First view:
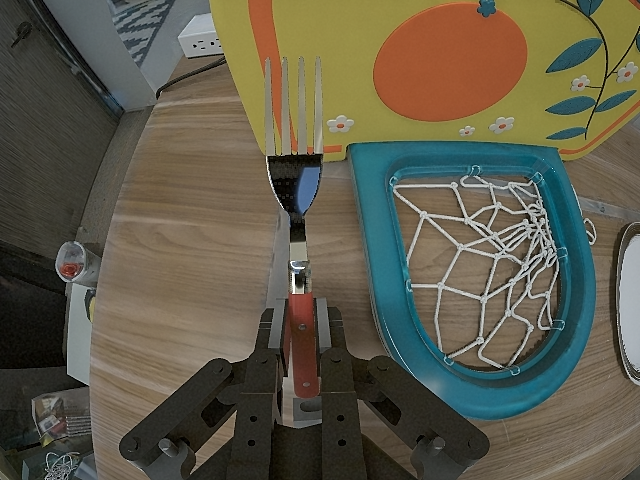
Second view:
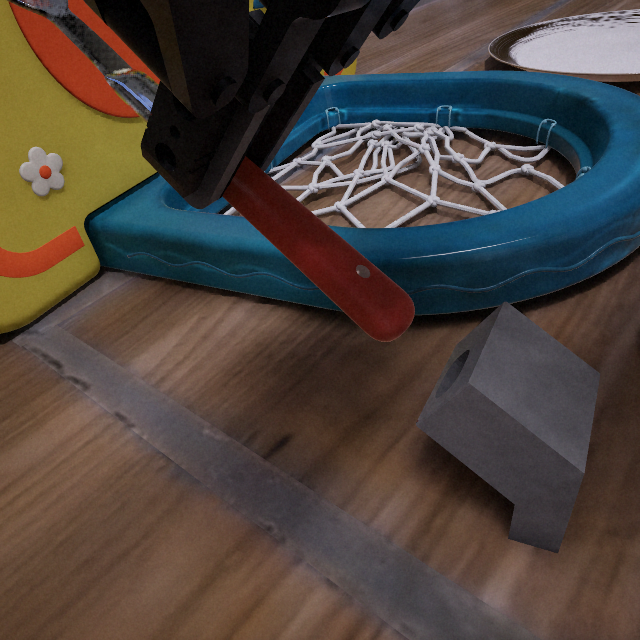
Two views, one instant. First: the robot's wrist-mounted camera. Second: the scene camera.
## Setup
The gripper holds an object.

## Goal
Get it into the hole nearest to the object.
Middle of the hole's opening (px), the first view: [312, 405]
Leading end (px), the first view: [307, 395]
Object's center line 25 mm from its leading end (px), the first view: [305, 372]
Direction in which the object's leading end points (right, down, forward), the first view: [0.01, 0.93, 0.37]
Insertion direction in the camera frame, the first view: [0.04, 0.95, 0.30]
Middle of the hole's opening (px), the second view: [452, 373]
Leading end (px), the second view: [405, 329]
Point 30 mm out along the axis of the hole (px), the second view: [365, 305]
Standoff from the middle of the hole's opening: 18 mm
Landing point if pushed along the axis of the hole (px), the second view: [459, 371]
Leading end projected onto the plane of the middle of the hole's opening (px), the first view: [309, 410]
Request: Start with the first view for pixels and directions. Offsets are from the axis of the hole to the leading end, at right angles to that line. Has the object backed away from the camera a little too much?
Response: No
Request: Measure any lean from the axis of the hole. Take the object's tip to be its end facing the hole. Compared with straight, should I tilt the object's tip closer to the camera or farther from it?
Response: Closer to the camera.
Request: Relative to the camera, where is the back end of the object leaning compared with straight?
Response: Toward the camera
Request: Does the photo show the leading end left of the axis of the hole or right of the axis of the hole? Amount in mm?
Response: 3 mm left
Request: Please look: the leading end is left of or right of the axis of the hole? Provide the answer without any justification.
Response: Left
